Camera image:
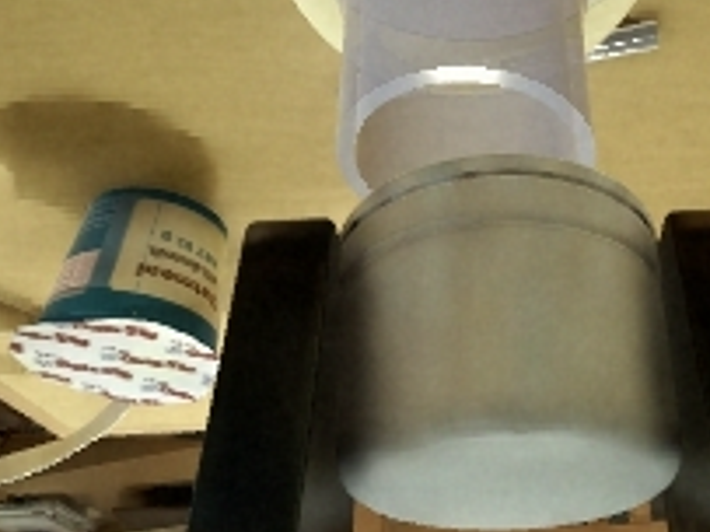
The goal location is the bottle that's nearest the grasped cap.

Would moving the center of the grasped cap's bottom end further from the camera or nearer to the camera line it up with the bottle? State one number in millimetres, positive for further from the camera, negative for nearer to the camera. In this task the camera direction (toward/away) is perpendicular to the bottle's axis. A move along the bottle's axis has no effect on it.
-7.2
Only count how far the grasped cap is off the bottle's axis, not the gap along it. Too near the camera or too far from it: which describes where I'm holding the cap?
Too far from it.
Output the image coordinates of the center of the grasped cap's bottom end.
[496, 251]
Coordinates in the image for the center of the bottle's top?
[468, 163]
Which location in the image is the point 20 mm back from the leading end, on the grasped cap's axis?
[503, 444]
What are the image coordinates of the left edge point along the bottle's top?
[336, 164]
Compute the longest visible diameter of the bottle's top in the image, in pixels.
262 px
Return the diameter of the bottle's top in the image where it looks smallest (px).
168 px
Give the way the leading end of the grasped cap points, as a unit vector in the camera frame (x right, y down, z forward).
[-0.04, -0.84, 0.53]
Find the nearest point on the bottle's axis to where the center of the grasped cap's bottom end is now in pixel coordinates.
[468, 209]
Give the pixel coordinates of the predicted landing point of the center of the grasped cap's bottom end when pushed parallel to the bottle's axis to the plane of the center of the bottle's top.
[495, 208]
